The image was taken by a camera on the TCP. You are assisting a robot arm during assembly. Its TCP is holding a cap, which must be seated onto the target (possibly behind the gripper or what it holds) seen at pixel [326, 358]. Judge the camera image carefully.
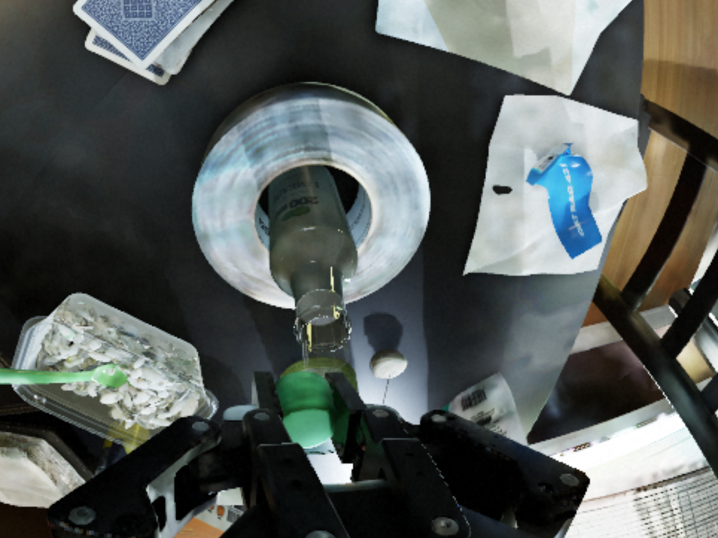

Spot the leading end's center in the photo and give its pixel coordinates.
(299, 394)
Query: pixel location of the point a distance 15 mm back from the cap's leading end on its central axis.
(304, 422)
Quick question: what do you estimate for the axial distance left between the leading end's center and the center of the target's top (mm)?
15 mm
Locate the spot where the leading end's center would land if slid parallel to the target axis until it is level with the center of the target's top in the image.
(297, 365)
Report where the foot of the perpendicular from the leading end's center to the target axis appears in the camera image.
(329, 387)
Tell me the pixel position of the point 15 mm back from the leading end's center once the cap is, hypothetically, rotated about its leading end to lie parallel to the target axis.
(300, 426)
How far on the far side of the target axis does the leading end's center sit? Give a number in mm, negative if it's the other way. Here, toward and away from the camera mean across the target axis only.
3
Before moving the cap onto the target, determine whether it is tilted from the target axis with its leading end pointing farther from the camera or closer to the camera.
Farther
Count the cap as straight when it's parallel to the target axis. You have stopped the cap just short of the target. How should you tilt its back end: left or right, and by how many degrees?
Left, 6°
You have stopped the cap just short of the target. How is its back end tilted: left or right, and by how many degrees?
Right, 6°
